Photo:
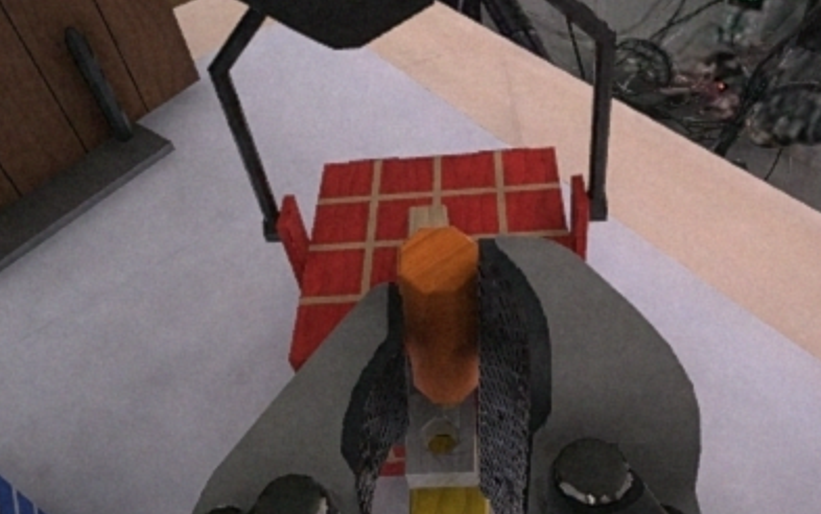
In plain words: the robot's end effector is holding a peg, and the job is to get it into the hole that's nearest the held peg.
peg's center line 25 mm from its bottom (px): [445, 352]
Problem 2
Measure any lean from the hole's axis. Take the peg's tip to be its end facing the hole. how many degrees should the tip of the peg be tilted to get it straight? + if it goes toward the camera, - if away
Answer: +8.4°
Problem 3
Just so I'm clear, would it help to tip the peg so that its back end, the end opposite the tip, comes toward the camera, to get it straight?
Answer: No
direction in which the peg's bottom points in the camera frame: [0.05, 0.61, 0.79]
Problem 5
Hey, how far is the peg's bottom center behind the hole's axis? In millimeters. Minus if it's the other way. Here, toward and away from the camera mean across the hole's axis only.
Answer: 1.3
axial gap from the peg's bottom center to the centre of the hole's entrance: 11.8 mm
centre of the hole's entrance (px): [440, 436]
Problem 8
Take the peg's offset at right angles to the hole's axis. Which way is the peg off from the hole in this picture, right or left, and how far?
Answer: Right, 3.4 mm
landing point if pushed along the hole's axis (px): [453, 428]
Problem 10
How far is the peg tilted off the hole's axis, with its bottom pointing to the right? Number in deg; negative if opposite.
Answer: -2.2
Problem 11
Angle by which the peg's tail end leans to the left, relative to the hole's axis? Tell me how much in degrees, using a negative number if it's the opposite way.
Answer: -2.2
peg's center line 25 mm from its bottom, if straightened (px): [436, 337]
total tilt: 8.7 degrees
